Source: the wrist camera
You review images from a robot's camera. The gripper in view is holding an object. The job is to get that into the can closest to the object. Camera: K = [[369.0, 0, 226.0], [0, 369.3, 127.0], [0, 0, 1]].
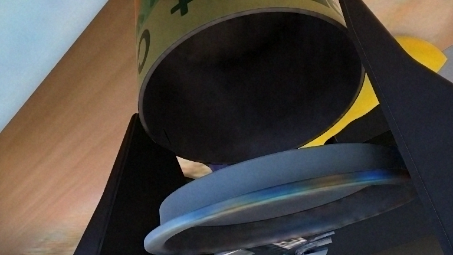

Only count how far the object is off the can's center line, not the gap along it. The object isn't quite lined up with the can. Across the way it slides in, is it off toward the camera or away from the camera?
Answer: away
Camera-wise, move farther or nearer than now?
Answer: Nearer
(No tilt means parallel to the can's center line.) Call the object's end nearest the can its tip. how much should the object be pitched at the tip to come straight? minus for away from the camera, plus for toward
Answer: -12°
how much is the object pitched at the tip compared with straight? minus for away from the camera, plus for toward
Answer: +12°
